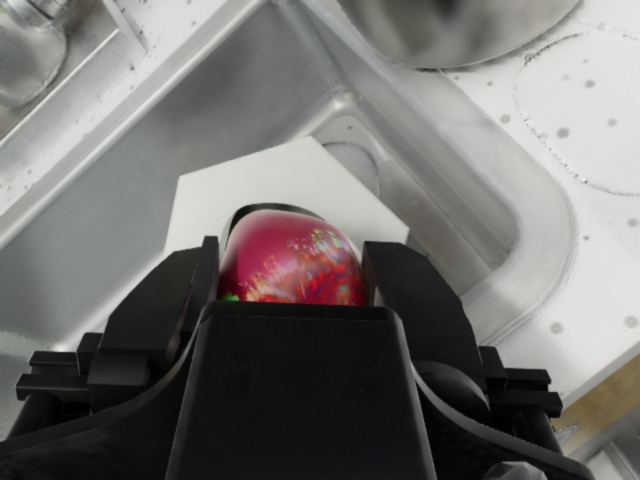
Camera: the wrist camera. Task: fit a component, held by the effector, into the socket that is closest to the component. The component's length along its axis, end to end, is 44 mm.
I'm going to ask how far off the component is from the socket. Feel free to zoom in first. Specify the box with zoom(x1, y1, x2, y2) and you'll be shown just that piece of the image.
zoom(140, 110, 420, 390)
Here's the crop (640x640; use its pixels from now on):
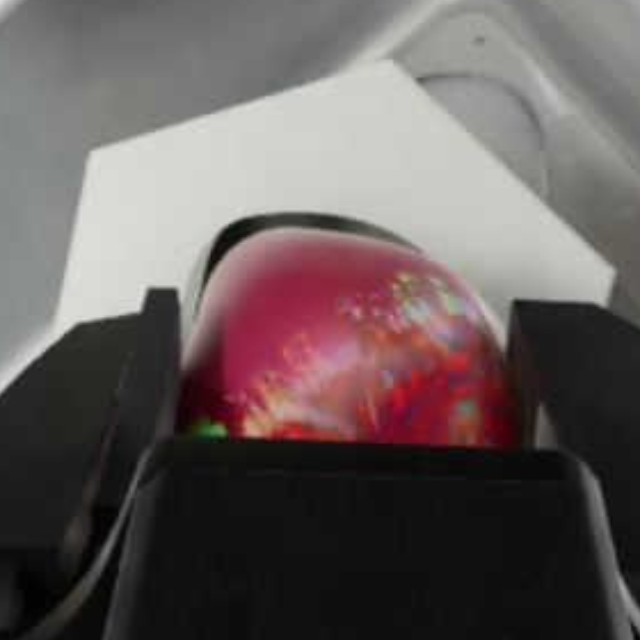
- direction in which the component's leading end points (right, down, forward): [-0.04, -0.11, 0.99]
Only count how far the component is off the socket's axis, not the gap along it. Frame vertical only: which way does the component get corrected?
Toward the bottom
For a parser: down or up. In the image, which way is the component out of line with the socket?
up
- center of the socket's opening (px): (322, 362)
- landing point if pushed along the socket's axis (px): (346, 354)
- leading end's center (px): (344, 386)
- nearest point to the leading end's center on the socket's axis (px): (316, 395)
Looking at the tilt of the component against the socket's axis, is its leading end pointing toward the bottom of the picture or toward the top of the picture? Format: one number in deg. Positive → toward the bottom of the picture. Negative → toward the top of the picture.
+1
